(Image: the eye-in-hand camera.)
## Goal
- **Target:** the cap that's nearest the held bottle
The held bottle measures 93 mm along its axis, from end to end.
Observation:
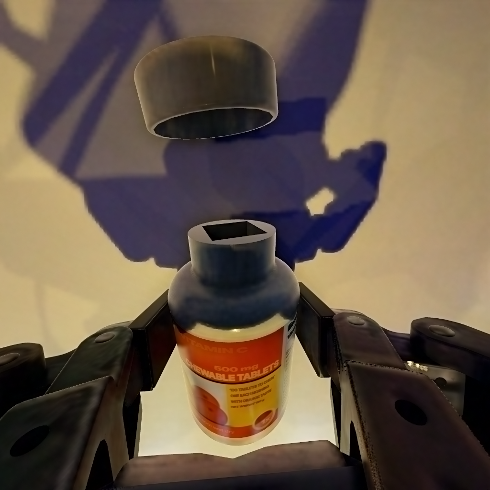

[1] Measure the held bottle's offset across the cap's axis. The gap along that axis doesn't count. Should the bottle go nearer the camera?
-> Yes
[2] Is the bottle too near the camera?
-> No
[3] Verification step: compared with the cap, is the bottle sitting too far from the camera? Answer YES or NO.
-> YES
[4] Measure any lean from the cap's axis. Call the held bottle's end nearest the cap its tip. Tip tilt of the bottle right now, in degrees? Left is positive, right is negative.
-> -6°
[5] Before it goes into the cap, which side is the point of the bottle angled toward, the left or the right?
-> It's angled toward the right.
